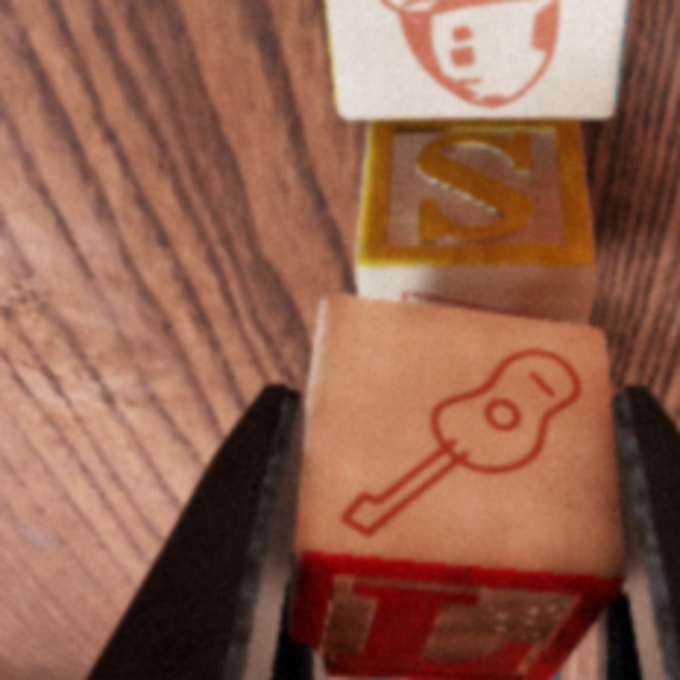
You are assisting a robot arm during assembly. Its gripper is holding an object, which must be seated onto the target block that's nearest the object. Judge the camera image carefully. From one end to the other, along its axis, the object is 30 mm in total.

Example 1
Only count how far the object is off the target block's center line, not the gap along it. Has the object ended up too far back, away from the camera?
No

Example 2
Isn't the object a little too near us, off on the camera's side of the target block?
Yes

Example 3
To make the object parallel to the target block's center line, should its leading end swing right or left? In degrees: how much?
0 degrees

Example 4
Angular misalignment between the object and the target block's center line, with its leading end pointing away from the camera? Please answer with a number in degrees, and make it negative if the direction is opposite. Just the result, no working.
0

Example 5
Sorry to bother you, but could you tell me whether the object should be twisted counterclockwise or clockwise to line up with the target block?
Counterclockwise

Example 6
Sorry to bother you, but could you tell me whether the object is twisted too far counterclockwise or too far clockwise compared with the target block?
Clockwise

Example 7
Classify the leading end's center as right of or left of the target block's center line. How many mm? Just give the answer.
4.2 mm left

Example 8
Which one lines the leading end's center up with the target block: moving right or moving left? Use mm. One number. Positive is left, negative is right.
-4.2

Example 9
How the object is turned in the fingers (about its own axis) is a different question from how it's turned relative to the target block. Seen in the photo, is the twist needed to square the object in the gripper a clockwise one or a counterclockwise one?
It's a counterclockwise twist.

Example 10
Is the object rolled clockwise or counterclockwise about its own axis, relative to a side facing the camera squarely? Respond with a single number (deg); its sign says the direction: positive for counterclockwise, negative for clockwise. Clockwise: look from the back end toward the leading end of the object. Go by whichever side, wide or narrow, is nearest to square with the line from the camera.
-10
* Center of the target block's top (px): (475, 342)
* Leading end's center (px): (441, 389)
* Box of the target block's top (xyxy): [352, 265, 598, 408]
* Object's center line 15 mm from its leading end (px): (440, 504)
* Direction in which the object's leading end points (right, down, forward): [-0.04, -0.80, 0.60]
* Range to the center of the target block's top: 14.1 cm
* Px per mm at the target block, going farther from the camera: 4.7
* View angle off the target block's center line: 52 degrees
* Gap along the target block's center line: 17.0 mm
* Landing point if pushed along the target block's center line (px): (443, 277)
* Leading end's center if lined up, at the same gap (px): (476, 451)
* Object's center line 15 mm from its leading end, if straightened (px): (440, 505)
